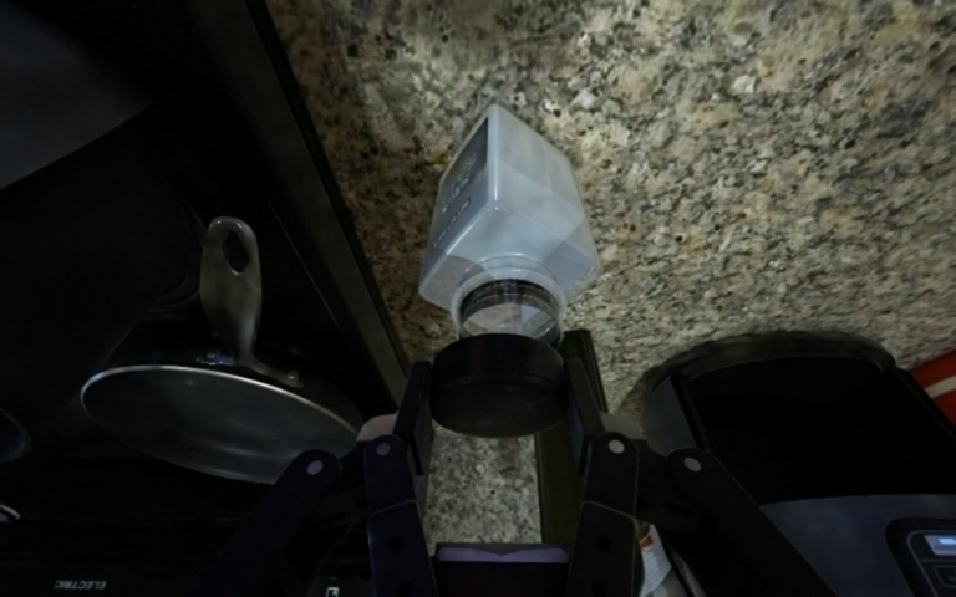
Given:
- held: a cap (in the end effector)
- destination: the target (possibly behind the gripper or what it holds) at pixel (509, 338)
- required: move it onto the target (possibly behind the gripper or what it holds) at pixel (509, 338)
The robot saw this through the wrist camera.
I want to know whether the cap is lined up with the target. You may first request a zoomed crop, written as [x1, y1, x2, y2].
[360, 250, 610, 500]
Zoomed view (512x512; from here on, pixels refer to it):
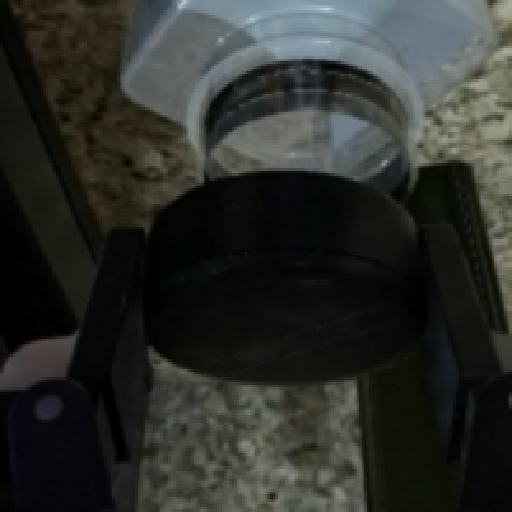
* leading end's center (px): (281, 245)
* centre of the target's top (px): (306, 181)
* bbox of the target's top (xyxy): [196, 104, 417, 243]
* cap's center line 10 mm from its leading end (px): (282, 290)
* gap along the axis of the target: 17.5 mm
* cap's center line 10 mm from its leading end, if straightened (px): (282, 289)
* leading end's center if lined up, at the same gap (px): (308, 248)
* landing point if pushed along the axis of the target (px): (281, 178)

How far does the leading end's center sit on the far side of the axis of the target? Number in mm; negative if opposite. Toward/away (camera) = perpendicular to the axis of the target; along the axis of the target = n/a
-1.1

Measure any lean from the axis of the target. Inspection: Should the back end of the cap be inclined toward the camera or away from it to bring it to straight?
The back end should be inclined 3° toward the camera.

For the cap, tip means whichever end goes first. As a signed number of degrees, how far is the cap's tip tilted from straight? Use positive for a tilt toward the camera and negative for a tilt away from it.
+3°
